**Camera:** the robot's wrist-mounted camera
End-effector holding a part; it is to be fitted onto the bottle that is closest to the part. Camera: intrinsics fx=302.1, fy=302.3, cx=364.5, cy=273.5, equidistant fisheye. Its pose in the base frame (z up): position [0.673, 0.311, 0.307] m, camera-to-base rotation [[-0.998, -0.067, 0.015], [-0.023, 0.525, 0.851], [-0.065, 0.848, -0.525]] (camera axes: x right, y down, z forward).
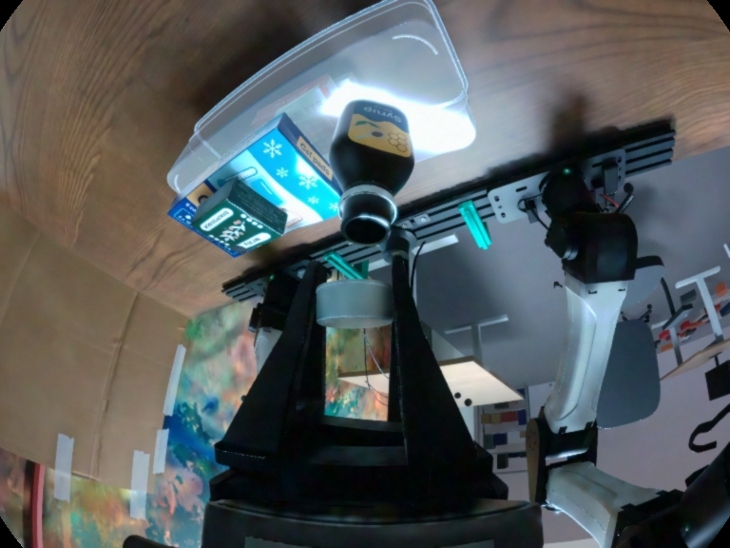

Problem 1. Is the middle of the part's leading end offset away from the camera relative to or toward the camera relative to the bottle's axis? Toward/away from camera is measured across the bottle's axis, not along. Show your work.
Leading end at (354, 289), bottle at (365, 231)
Gap along the axis ≈ 36.1 mm
Pushed straight on, it lands at (360, 222)
Its miss has a component of 9.1 px toward the camera
Scale that way ≈ 1.36 px/mm
Offset = 9.1 / 1.36 = 6.7 mm
Answer: Toward
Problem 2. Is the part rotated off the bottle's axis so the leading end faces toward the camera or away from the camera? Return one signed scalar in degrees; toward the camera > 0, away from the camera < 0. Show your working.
If it were straight, the part would be seen about 61° from end-on
It's seen about 75° from end-on
Its back end leans 75 - 61 = 14° away from the camera, so its leading end points toward the camera
Answer: +14
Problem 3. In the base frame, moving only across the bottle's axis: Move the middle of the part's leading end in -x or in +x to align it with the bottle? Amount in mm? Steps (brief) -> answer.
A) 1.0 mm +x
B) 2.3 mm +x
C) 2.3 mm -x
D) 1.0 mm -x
Move right ≈ 2.6 mm, along [-1.00, 0.04, 0.00]
Move away from the camera ≈ 6.7 mm, along [0.04, 1.00, 0.00]
x: 2.6 × -1.0 + 6.7 × 0.04 = -2.3 mm
Answer: C
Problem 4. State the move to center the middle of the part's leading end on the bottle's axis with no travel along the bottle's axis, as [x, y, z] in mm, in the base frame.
[-2.3, 6.8, 0.0]
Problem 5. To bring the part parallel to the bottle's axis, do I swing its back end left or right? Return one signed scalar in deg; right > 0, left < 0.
-6
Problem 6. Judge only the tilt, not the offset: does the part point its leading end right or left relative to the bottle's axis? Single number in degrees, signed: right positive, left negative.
-6
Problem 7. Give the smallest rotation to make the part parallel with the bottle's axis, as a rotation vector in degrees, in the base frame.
[14, 5, 0]
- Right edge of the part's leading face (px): (392, 289)
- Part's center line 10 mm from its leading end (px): (354, 314)
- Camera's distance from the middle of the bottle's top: 14.7 cm
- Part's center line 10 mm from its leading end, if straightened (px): (352, 312)
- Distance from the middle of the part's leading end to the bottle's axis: 7.2 mm
